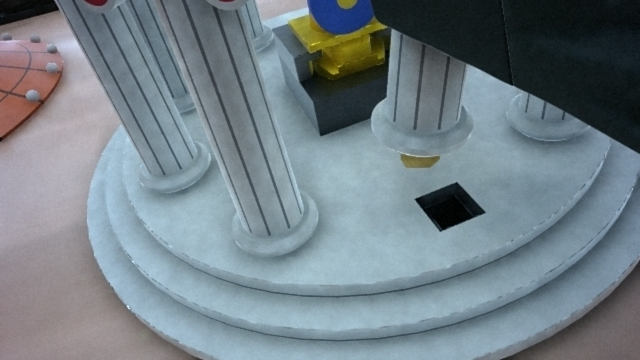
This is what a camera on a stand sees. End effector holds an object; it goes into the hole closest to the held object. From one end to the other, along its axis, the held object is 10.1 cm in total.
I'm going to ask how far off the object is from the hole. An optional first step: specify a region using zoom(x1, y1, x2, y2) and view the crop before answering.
zoom(240, 0, 530, 290)
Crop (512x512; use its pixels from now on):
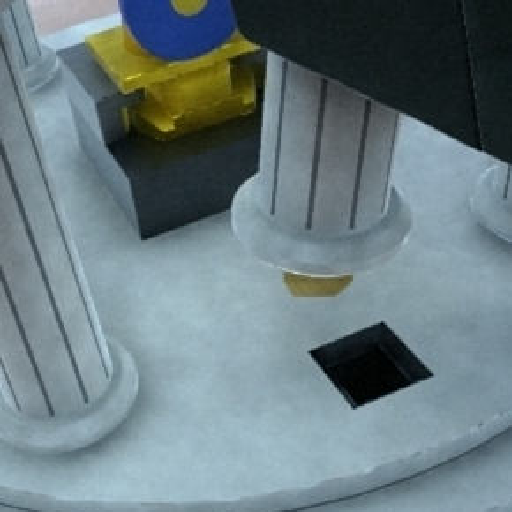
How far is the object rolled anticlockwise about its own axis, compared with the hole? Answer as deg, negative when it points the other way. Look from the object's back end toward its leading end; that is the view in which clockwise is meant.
-22
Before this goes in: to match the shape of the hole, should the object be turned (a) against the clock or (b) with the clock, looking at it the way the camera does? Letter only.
a
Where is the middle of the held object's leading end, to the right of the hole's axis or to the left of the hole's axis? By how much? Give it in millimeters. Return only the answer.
9.2 mm left
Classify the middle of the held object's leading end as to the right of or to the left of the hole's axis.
left
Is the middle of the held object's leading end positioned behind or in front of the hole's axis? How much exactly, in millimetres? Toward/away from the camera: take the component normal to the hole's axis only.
4.0 mm behind
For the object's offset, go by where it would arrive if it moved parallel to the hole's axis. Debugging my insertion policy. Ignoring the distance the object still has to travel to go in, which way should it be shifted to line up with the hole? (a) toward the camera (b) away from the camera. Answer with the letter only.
a
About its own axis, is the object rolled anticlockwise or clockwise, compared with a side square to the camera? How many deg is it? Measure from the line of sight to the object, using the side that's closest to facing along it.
11° anticlockwise
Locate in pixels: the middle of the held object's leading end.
(312, 283)
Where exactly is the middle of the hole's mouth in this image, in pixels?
(369, 362)
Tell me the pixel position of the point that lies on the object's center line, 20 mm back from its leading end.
(323, 181)
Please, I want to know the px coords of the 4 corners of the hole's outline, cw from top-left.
(310, 351), (382, 323), (430, 374), (354, 406)
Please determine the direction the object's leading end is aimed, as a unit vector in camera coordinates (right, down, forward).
[0.05, 0.73, 0.68]
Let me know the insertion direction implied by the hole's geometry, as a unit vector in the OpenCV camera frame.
[0.17, 0.72, 0.67]
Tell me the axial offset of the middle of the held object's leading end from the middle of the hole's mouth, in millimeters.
14.8
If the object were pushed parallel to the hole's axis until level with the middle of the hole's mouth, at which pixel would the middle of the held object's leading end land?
(314, 346)
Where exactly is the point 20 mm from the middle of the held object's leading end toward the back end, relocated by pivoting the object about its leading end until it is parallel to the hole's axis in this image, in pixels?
(308, 182)
